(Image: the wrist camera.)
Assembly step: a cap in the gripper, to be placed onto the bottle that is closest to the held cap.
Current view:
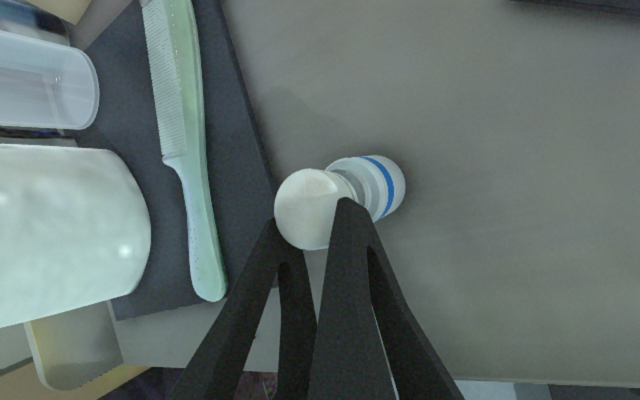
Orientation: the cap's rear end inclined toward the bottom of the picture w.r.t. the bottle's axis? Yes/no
No
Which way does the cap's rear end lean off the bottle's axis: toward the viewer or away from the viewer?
Toward
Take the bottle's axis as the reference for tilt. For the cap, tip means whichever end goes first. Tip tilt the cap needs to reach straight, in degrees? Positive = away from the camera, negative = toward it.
-3.2°
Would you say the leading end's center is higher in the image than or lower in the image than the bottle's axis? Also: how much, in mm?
2.6 mm lower
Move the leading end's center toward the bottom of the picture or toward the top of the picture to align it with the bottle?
Up
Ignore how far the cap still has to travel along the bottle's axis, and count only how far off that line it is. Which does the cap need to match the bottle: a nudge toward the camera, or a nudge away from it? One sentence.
It needs a nudge toward the camera.
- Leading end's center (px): [323, 209]
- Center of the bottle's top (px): [339, 197]
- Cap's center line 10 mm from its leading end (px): [309, 209]
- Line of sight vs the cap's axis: 29.3°
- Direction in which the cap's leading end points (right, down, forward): [0.50, 0.03, 0.87]
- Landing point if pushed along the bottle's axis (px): [335, 205]
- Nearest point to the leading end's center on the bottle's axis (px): [328, 200]
